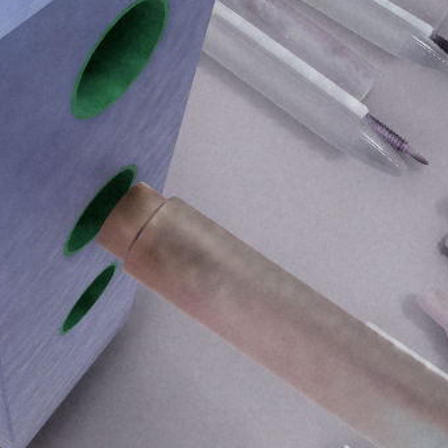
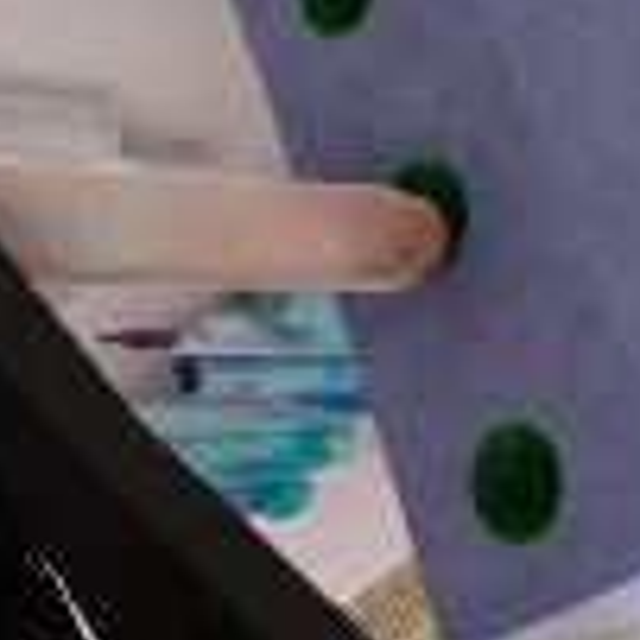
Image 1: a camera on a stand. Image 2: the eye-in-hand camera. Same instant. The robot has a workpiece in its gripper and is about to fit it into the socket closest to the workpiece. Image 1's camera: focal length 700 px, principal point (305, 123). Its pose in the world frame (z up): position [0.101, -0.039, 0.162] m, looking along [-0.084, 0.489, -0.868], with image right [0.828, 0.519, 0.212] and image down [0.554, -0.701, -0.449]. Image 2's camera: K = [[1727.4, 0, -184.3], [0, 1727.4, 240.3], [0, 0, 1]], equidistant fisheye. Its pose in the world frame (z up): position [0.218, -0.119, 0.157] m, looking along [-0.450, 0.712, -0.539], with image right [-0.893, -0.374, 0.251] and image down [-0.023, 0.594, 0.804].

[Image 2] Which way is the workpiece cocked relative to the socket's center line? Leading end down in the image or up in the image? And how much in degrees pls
0.2° down

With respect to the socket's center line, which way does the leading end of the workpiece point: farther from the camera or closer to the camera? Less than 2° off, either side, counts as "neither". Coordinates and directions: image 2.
neither

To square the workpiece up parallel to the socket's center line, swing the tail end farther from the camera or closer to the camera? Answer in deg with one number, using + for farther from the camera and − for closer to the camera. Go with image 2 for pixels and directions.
-1.5

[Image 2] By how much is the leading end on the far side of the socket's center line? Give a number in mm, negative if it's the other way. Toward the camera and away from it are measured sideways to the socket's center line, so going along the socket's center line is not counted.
-1.5

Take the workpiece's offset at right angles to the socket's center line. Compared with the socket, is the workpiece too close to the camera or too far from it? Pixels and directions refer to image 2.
Too close

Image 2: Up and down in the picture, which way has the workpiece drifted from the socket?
Down
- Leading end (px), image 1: (120, 212)
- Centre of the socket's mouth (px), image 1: (101, 210)
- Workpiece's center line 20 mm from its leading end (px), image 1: (254, 304)
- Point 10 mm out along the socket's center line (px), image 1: (165, 255)
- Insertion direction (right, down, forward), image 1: [-0.83, -0.55, 0.08]
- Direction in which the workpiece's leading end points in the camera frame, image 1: [-0.83, -0.55, 0.06]
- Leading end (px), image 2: (417, 240)
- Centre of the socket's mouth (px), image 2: (424, 218)
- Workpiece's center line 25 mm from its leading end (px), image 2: (240, 233)
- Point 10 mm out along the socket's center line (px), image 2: (361, 215)
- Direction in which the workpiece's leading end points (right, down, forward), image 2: [0.90, 0.03, 0.43]
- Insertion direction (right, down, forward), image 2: [0.89, 0.02, 0.45]
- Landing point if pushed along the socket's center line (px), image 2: (434, 240)
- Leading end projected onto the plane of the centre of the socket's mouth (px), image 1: (102, 200)
